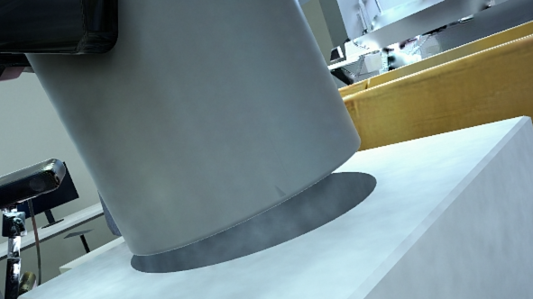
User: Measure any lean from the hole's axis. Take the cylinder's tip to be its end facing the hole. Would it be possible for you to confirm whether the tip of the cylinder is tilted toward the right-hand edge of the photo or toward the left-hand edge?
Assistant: It is tilted toward the right-hand edge.

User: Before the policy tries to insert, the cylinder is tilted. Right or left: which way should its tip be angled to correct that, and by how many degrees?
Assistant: Left, 7 degrees

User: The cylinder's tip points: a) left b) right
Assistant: b
